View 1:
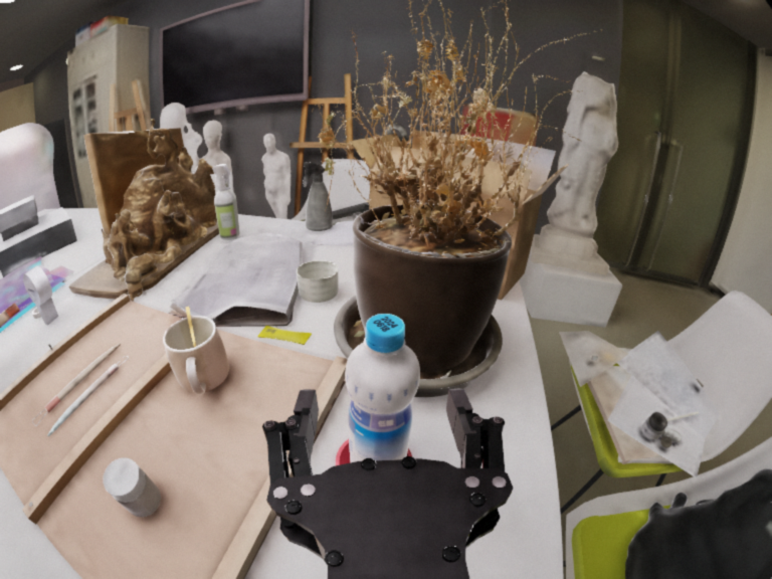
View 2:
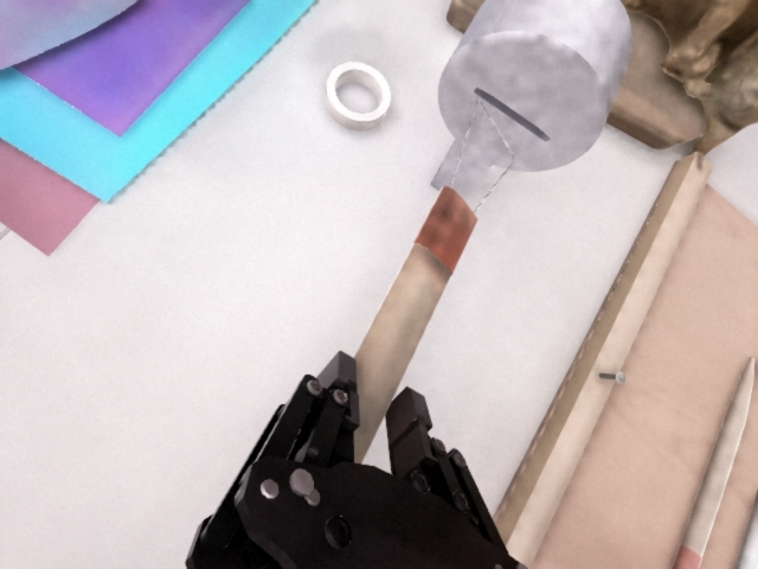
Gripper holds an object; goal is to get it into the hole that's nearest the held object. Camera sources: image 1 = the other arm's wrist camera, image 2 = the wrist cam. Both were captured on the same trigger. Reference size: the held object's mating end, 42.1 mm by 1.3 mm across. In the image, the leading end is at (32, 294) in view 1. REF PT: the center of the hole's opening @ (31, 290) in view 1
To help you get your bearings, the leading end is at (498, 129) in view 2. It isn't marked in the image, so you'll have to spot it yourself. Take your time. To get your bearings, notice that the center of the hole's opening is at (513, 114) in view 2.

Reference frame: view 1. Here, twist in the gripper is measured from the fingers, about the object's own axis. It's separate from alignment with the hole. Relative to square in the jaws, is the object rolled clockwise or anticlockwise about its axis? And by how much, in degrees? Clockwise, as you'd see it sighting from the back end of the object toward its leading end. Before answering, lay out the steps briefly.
Across its leading end, its midline runs from (27, 290) to (36, 299)
Square in the fingers, that would run from (28, 292) to (35, 297)
So it's rolled about 18° clockwise
=> clockwise, 18 deg
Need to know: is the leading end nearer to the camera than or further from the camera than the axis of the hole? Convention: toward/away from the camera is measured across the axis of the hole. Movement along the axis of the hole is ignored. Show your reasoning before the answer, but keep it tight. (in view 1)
View 1: leading end at (32, 294), hole at (31, 290)
View 2: leading end at (498, 129), hole at (513, 114)
Let g be the gap along the axis, d the offset away from view 1's camera, and s the offset downward in view 1
s ≈ 9.2 mm
In view 1 it looks 3.7 mm out along the axis: 0.96 g + 0.29 d = 3.7
In view 2 it looks -3.3 mm across the axis (right is positive): -1.0 d + 0.06 s = -3.3
Solving: g = 2.7 mm, d = 3.9 mm
=> further
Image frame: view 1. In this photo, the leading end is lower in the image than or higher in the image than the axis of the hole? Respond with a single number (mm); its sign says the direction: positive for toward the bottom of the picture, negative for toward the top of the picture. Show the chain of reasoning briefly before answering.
Leading end at (32, 294), hole at (31, 290)
Gap along the axis ≈ 2.7 mm
Pushed straight in, it lands at (32, 294)
Its miss has a component of 4.0 px toward the bottom of the picture
Scale that way ≈ 0.43 px/mm
Offset = 4.0 / 0.43 = 9.3 mm
=> 9.3
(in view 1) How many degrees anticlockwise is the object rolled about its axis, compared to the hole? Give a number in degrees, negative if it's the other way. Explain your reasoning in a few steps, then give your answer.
Across its leading end, its midline runs from (27, 290) to (36, 299)
Matched to the hole, that would run from (29, 293) to (35, 296)
So it's rolled about 29° clockwise
=> -29
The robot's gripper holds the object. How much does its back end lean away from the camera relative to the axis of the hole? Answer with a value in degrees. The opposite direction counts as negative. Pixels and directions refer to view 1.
0
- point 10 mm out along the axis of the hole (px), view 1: (28, 292)
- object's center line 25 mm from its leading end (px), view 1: (24, 300)
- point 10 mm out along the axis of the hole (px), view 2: (505, 129)
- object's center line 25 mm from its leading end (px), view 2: (479, 166)
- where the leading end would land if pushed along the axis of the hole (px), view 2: (500, 125)
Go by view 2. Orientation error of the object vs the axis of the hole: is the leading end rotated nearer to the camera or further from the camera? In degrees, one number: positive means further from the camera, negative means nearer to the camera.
-1
